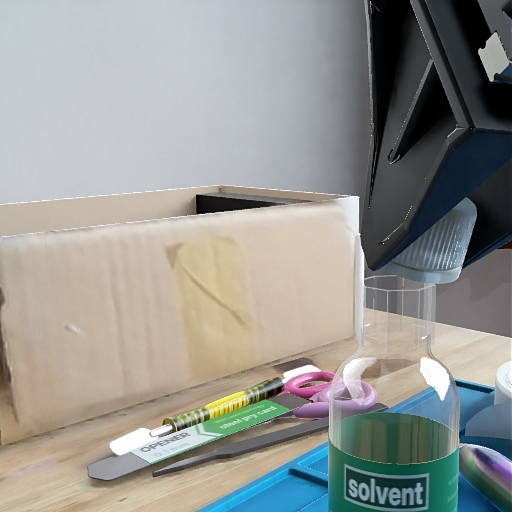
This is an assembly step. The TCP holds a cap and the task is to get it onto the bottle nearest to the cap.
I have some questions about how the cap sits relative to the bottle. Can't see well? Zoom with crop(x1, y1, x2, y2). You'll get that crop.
crop(330, 180, 500, 350)
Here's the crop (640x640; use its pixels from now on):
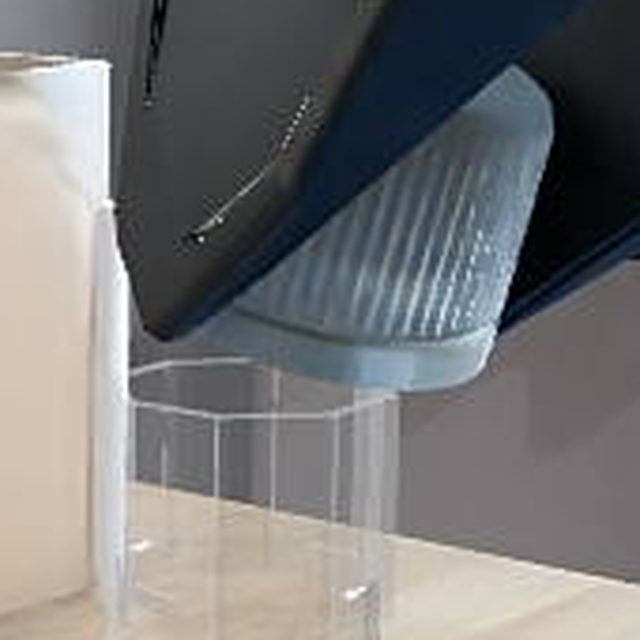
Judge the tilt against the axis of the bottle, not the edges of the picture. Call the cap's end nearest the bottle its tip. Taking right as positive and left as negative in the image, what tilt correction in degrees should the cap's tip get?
13°
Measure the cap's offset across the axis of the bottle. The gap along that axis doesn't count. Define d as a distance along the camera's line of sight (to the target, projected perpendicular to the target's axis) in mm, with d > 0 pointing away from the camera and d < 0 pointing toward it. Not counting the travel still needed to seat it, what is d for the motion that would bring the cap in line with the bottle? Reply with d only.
3.6
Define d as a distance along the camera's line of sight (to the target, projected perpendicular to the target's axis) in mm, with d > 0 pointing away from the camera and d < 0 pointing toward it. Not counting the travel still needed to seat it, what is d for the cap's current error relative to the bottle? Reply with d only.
-3.6
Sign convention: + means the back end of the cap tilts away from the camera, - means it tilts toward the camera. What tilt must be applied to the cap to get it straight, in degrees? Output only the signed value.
+10
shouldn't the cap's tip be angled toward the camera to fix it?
yes
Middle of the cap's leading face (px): (305,310)
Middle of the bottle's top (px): (247,387)
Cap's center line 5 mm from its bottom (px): (320,257)
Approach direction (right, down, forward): [0.01, 0.98, 0.18]
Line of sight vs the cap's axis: 70 degrees
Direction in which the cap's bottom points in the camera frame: [-0.18, 0.91, 0.38]
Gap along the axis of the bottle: 7.8 mm
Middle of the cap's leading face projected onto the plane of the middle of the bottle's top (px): (303,397)
